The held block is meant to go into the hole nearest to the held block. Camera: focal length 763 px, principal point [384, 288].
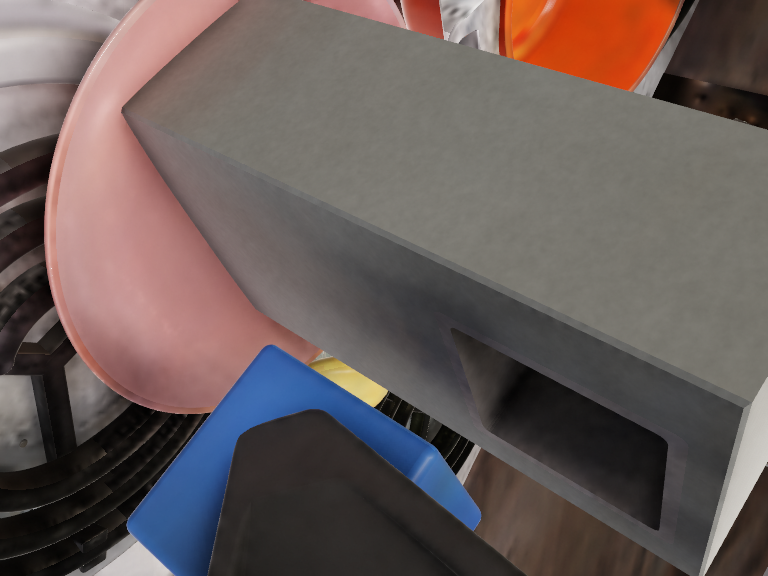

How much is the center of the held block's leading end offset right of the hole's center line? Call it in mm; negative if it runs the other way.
-20.1
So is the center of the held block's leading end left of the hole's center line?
yes
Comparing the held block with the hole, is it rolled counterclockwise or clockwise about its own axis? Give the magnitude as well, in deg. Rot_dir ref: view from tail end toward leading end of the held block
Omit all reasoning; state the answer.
1.1° clockwise
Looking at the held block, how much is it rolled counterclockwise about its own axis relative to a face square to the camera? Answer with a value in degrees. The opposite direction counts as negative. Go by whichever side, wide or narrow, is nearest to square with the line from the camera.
+25.7
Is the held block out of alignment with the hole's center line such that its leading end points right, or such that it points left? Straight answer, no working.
left
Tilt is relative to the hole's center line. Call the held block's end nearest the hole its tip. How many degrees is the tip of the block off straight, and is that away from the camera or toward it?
4.7°, toward the camera
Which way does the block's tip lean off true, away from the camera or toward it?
Toward
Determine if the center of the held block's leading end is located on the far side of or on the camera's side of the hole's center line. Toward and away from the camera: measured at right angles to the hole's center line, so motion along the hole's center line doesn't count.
camera's side
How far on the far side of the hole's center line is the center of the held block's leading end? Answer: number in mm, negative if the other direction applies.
-2.1
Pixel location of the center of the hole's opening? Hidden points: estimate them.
[558, 433]
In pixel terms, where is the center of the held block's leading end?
[381, 430]
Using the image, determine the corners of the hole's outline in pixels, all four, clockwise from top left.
[448, 324], [668, 440], [658, 532], [483, 428]
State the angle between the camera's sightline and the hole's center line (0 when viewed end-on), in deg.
71.2
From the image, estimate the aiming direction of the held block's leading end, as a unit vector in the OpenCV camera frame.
[0.58, -0.77, 0.27]
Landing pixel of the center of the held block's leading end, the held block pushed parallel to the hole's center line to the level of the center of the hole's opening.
[447, 345]
